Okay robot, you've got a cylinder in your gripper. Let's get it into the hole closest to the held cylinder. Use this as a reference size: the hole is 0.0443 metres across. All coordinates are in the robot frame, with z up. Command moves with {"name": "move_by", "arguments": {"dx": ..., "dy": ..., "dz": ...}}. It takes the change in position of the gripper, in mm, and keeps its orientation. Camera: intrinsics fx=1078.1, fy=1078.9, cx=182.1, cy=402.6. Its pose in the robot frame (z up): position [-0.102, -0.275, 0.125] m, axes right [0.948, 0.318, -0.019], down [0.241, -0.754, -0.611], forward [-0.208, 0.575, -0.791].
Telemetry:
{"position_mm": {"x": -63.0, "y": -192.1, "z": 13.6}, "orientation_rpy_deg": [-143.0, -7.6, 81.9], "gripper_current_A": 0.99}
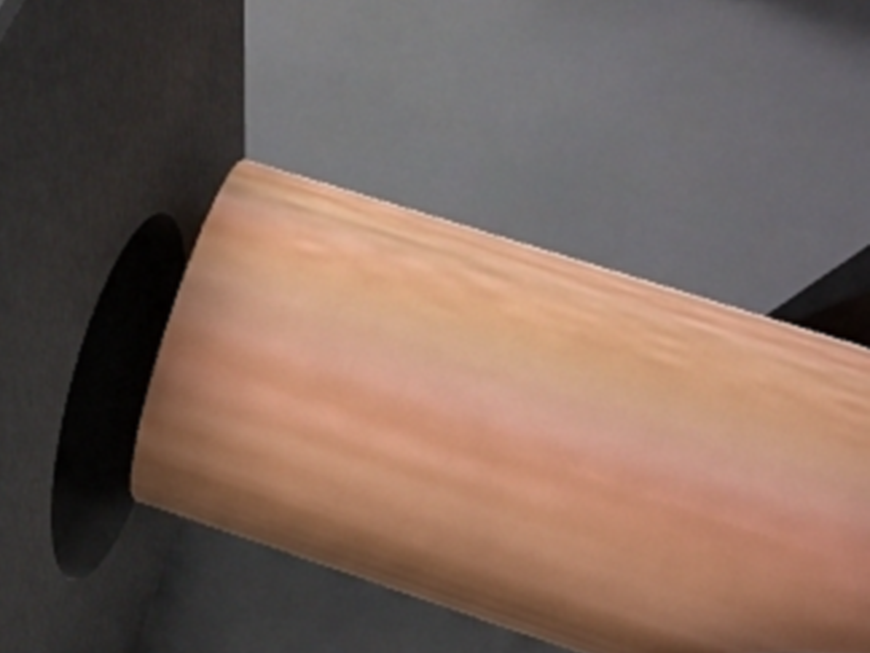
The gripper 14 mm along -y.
{"name": "move_by", "arguments": {"dx": 0.0, "dy": -14.0, "dz": 0.0}}

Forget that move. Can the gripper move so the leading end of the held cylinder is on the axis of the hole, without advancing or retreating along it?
{"name": "move_by", "arguments": {"dx": 0.0, "dy": -11.5, "dz": -0.9}}

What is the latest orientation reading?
[-143.0, -7.6, 81.9]
